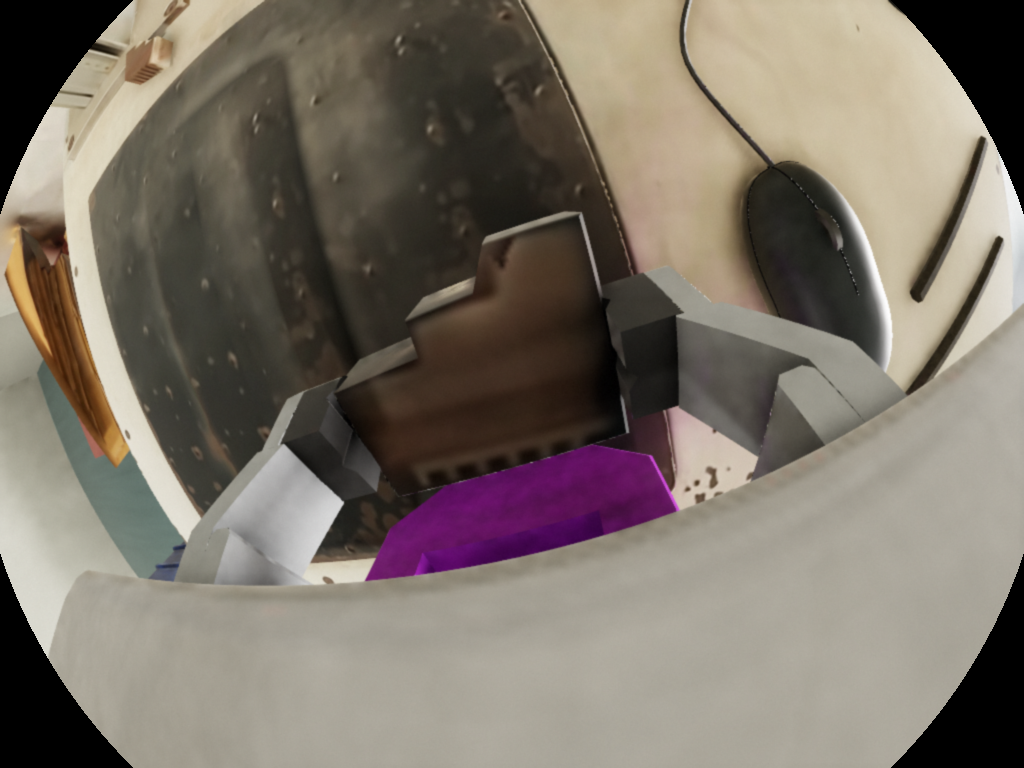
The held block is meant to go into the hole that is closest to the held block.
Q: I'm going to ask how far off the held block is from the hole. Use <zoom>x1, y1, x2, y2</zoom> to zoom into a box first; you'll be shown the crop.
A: <zoom>320, 230, 770, 680</zoom>
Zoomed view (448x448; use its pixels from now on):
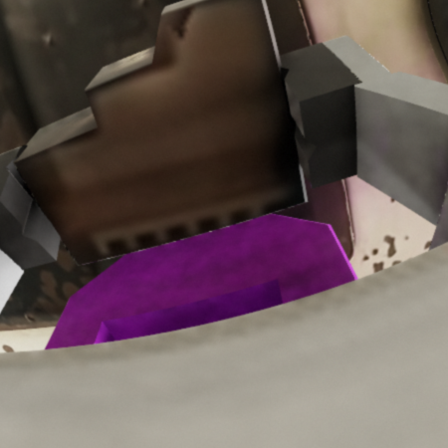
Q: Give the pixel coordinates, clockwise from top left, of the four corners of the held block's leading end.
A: x=91, y=222, x=287, y=163, x=309, y=204, x=77, y=268
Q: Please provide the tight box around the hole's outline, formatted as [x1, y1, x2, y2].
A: [86, 278, 287, 366]
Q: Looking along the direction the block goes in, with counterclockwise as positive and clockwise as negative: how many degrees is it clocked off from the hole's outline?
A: 2°
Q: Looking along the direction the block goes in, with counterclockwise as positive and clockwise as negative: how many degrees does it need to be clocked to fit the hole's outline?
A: -2°
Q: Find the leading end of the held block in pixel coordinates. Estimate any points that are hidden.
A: x=186, y=216
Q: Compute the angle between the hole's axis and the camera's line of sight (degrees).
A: 50 degrees
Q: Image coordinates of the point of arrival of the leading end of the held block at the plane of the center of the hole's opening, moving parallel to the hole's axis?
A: x=227, y=306
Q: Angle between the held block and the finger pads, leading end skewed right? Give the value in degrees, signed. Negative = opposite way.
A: 0
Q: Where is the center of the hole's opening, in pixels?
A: x=181, y=327
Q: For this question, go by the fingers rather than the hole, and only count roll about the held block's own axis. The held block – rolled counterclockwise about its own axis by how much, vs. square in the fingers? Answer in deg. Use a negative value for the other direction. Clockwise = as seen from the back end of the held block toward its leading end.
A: 0
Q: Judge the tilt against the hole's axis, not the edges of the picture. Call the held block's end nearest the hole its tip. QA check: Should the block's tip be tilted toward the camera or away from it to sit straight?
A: The tip should be tilted 9° toward the camera.
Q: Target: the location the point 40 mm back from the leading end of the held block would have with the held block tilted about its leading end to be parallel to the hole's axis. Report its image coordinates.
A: x=107, y=33
